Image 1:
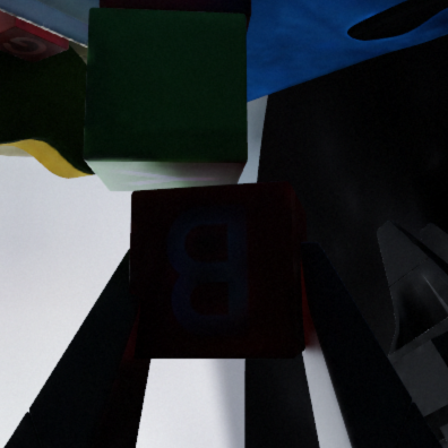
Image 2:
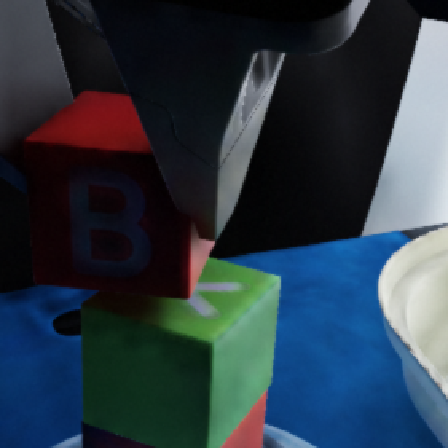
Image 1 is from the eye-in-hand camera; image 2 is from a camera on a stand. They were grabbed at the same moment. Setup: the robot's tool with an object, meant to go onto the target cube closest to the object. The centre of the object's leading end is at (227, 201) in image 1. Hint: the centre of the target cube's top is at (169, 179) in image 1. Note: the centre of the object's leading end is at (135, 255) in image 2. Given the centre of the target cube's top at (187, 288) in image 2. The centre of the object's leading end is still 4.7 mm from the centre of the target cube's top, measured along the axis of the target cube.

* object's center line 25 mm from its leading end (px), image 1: (228, 327)
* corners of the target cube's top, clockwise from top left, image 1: (80, 160), (248, 162), (235, 192), (107, 192)
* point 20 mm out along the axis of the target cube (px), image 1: (168, 277)
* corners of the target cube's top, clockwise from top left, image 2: (78, 302), (164, 243), (282, 275), (215, 343)
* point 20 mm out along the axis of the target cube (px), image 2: (190, 200)
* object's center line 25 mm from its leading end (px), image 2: (133, 143)
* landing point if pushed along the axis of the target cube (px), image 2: (135, 275)
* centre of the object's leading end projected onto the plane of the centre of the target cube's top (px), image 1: (227, 178)
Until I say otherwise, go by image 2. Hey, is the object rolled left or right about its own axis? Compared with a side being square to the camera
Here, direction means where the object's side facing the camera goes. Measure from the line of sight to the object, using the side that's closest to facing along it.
left
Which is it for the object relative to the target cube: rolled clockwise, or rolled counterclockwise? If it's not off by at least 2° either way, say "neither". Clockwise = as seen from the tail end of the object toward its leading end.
counterclockwise
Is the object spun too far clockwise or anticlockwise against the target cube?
anticlockwise
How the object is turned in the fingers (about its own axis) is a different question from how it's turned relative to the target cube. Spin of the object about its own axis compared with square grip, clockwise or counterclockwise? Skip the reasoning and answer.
counterclockwise
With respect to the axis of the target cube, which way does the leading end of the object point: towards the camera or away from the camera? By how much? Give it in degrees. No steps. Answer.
away, 2.1°
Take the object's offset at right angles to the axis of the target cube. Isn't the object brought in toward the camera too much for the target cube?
No
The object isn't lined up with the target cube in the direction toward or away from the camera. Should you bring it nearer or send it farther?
Nearer
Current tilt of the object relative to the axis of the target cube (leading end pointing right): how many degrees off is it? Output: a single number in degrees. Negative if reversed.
1.2
